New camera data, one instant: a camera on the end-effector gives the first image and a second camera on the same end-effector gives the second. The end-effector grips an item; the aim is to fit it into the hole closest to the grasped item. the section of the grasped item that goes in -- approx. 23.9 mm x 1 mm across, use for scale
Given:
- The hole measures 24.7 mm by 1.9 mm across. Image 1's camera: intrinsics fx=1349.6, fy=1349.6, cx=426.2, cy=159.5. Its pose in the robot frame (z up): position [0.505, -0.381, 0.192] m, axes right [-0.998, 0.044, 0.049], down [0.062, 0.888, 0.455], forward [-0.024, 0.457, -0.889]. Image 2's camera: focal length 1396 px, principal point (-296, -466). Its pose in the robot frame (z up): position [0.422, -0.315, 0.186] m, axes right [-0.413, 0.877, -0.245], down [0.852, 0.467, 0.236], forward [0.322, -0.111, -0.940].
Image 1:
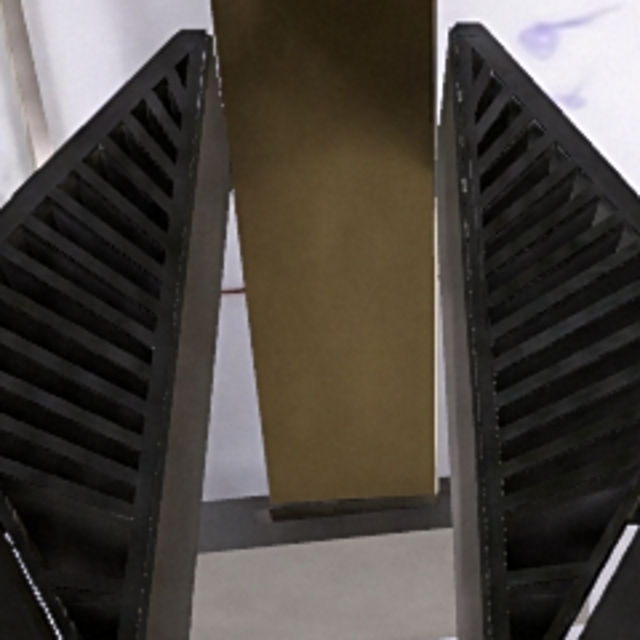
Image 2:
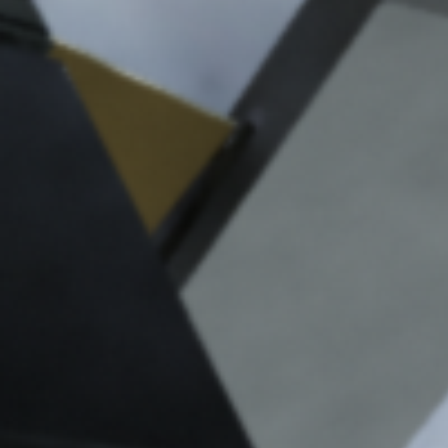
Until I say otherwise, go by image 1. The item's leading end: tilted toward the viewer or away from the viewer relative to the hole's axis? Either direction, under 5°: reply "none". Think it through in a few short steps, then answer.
If it were straight, the item would be seen about 26° from end-on
It's seen about 39° from end-on
Its tail end leans 39 - 26 = 13° away from the viewer, so its leading end points toward the viewer
Final answer: toward
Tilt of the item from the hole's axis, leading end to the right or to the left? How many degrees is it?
7° left
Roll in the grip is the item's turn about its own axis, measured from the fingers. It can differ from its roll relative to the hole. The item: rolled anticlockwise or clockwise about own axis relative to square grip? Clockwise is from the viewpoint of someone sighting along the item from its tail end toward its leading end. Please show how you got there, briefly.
Across its leading end, its midline runs from (270, 501) to (438, 491)
Square in the fingers, that would run from (270, 498) to (438, 494)
So it's rolled about 2° anticlockwise
Final answer: anticlockwise
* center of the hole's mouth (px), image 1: (354, 506)
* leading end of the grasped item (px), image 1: (354, 496)
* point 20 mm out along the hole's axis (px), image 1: (339, 442)
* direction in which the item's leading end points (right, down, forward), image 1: [0.01, 0.80, 0.60]
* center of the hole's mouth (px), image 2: (197, 204)
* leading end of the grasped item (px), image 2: (177, 196)
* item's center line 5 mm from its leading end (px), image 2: (138, 178)
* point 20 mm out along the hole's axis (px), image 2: (44, 173)
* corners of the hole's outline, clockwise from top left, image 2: (247, 116), (256, 130), (148, 289), (141, 275)
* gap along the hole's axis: 2.6 mm
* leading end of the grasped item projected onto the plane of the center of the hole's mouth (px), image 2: (196, 200)
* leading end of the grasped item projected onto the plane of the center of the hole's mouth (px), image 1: (356, 504)
